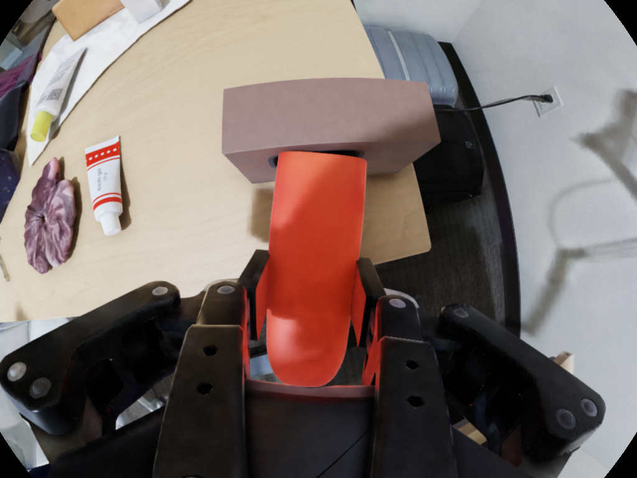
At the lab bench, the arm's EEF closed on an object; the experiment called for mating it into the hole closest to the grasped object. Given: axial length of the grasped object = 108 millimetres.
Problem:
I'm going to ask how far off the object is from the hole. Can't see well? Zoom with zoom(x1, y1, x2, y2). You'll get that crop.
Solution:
zoom(140, 20, 490, 370)
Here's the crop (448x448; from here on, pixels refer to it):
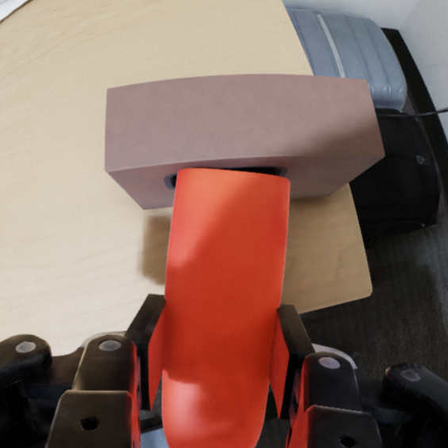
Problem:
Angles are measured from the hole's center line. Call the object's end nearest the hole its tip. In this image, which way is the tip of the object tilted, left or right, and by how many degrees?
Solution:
Right, 10 degrees
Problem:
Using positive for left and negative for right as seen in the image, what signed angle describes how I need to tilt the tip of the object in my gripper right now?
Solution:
10°
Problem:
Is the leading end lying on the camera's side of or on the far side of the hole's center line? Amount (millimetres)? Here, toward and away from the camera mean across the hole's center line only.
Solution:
camera's side, 8.4 mm
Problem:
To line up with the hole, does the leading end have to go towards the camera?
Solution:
no
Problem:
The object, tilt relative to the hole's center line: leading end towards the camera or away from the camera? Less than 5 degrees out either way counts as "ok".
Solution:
ok
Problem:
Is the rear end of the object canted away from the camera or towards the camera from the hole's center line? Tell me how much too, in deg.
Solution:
towards, 3 degrees
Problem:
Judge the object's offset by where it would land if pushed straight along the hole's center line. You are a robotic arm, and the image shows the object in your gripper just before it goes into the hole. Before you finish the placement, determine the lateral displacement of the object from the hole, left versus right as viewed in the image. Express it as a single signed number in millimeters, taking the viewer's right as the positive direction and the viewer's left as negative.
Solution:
+2.9 mm
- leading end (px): (233, 179)
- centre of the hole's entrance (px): (225, 178)
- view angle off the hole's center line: 72 degrees
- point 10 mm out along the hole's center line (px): (227, 202)
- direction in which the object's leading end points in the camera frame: [0.09, -1.00, 0.05]
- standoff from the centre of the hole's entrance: 3.5 mm
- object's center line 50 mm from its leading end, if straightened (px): (245, 316)
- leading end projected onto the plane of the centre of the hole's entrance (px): (232, 170)
